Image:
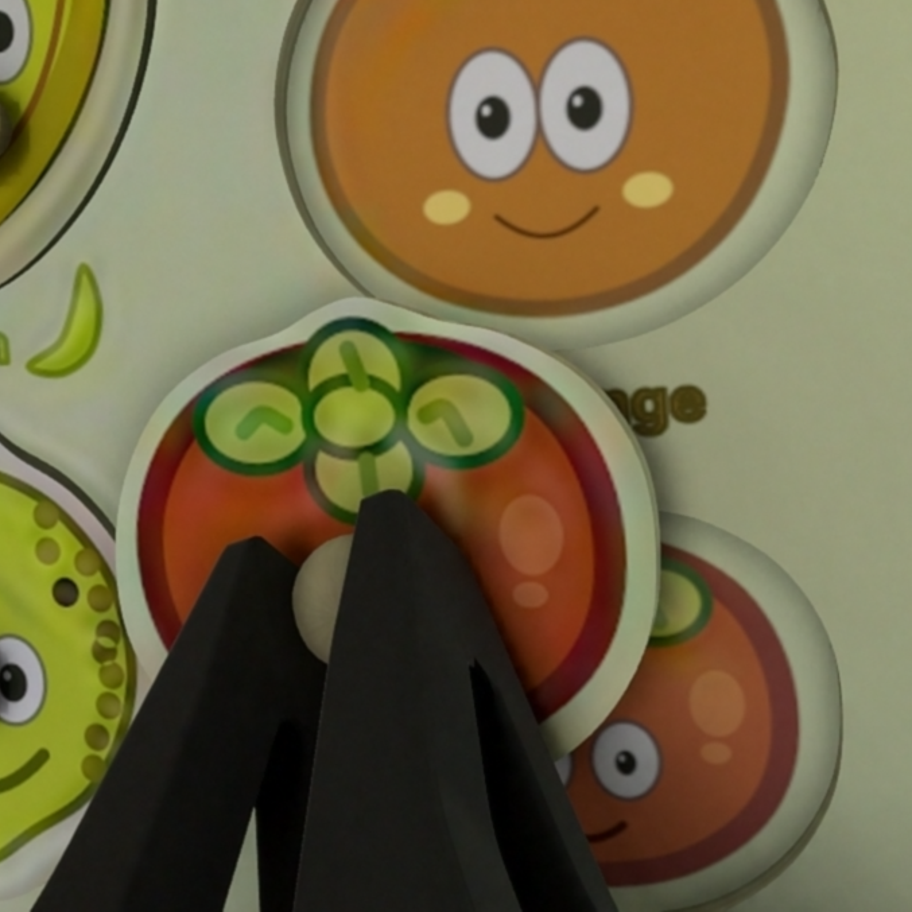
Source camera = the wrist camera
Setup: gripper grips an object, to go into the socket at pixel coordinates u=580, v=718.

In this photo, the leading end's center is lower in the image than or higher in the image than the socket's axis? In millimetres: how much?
20.9 mm higher

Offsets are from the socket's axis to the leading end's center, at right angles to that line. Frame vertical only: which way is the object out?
Toward the top

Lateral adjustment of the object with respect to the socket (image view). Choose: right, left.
Right

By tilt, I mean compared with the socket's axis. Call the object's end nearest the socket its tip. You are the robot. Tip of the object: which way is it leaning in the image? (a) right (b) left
a

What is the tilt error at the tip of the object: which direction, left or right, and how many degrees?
Right, 2°

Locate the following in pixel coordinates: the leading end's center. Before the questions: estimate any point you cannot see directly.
[381, 548]

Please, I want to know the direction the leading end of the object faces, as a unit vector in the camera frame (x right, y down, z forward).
[0.25, -0.07, 0.97]

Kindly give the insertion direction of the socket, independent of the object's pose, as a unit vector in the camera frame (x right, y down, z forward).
[0.22, -0.06, 0.97]

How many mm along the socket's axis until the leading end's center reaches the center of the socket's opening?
16.2 mm

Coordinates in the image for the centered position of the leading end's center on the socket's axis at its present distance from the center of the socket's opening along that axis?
[557, 775]

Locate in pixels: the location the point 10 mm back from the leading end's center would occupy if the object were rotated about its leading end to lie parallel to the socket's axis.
[348, 569]

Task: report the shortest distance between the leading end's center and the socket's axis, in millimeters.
27.1
